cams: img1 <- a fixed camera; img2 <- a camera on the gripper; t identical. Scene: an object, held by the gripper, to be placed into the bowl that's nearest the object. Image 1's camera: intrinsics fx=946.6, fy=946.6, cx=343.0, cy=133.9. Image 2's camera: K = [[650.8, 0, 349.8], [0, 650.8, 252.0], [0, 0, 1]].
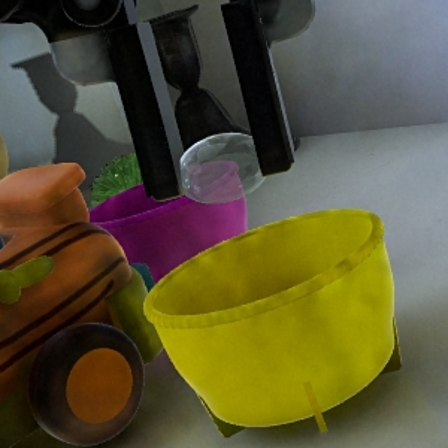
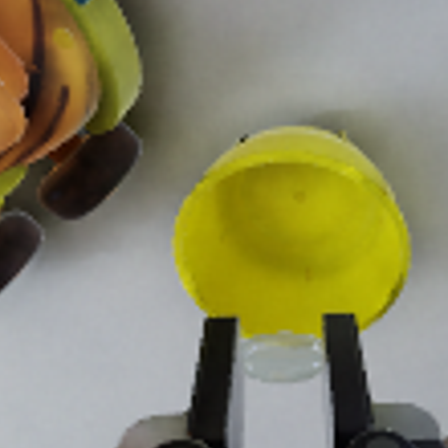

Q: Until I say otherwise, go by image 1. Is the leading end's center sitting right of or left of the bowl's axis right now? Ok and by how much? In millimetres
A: Left, 1.3 mm

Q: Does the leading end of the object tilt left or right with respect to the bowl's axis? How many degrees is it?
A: Left, 1 degree

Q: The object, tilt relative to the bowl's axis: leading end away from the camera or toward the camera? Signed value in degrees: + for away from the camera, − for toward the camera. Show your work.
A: If it were straight, the object would be seen about 79° from end-on
It's seen about 52° from end-on
Its rear end leans 79 - 52 = 27° toward the camera, so its leading end points away from the camera
Answer: +27

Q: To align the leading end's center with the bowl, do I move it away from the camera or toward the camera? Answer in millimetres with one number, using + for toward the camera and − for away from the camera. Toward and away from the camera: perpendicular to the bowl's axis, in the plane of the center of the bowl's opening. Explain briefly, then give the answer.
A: Image 1: leading end at (225, 176), bowl at (262, 258)
Image 2: leading end at (283, 346), bowl at (292, 261)
Let g be the gap along the axis, d the offset away from image 1's camera, and s the offset to the right in image 1
s ≈ -1.3 mm
In image 1 it looks 20.0 mm out along the axis: 0.96 g + 0.28 d = 20.0
In image 2 it looks 19.3 mm out along the axis: 0.57 g - 0.79 d - 0.2 s = 19.3
Solving: g = 23.0 mm, d = -7.5 mm
Answer: -7.5
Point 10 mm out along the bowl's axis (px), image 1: (248, 219)
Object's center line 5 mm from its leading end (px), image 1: (220, 159)
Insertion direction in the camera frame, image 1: [0.31, 0.93, 0.19]
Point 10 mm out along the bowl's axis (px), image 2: (288, 285)
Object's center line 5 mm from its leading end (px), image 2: (283, 367)
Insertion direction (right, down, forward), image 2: [0.00, -0.56, 0.83]
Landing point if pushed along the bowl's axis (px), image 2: (290, 285)
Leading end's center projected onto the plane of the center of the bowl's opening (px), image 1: (260, 269)

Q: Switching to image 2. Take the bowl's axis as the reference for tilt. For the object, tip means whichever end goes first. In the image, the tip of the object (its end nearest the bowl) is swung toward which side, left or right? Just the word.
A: left

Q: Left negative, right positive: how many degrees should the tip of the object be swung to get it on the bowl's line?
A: 8°

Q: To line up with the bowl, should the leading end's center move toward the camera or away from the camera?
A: Toward

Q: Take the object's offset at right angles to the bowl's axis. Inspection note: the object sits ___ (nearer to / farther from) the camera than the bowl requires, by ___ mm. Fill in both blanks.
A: Farther from, 7.5 mm
